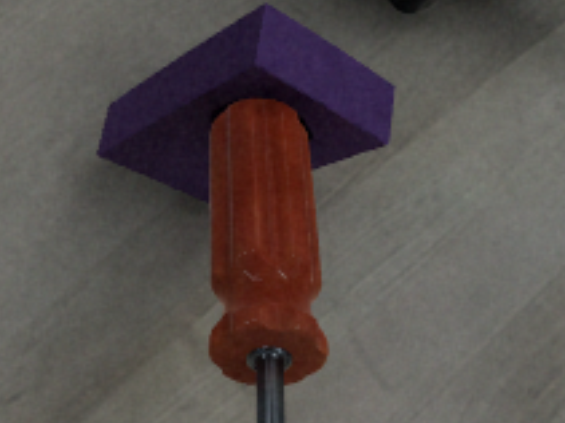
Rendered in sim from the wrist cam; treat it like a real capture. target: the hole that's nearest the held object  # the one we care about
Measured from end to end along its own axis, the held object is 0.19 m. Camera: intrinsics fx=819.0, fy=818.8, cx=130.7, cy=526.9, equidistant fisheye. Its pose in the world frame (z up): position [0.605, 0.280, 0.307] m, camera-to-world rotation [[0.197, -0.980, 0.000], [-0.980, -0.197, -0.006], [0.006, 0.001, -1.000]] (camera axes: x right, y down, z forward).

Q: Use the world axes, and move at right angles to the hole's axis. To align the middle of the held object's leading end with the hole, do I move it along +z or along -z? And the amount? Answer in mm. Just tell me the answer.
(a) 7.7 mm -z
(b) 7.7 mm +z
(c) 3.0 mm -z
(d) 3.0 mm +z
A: a

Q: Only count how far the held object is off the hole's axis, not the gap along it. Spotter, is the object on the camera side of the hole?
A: Yes

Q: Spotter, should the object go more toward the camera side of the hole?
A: No

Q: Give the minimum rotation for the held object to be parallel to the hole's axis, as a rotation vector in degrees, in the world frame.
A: [0, -20, -8]

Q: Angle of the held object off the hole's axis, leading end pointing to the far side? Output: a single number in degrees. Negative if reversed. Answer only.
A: 19

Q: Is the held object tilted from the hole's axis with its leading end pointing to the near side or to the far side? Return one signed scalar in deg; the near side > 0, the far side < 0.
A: -19

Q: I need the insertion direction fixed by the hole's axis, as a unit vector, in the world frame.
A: [1.00, 0.00, 0.00]

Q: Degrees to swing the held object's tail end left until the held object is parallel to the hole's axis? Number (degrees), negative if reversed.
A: 9

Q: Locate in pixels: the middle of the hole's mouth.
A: x=261, y=127

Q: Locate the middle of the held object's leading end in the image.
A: x=258, y=126

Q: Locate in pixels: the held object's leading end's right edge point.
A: x=300, y=130

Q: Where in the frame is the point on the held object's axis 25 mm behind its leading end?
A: x=261, y=183

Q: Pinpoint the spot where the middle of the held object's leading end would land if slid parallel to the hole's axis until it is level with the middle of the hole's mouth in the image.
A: x=260, y=114

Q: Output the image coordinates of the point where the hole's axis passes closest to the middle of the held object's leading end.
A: x=259, y=138
